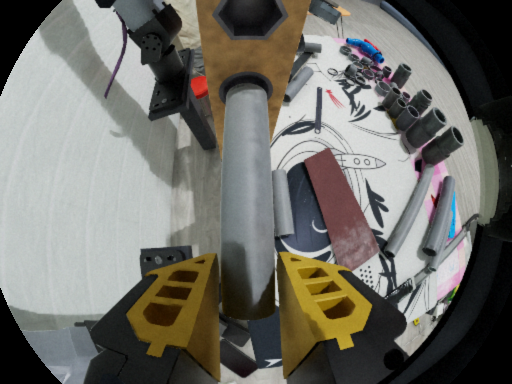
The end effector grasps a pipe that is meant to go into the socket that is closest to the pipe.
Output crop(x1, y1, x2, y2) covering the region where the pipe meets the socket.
crop(120, 0, 360, 240)
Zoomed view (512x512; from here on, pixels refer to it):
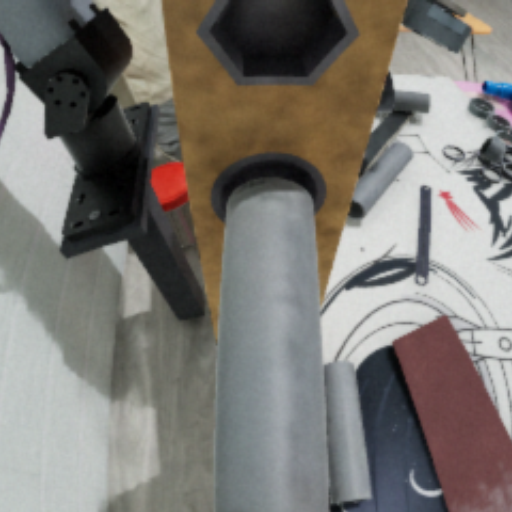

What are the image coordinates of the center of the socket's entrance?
[268, 197]

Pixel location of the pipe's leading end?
[270, 207]

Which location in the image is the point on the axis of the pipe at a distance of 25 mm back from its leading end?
[269, 272]

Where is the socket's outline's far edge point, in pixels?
[272, 228]

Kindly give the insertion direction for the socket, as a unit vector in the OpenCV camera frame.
[-0.11, -0.95, 0.28]

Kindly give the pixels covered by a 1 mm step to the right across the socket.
3.2

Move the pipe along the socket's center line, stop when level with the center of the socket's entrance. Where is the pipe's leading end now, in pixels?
[268, 197]

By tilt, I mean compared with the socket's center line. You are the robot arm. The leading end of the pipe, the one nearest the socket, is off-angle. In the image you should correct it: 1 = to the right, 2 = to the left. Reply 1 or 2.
2

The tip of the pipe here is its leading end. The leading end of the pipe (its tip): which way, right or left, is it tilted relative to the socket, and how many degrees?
Right, 5°

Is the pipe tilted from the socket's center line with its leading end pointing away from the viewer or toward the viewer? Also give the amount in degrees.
toward, 1°
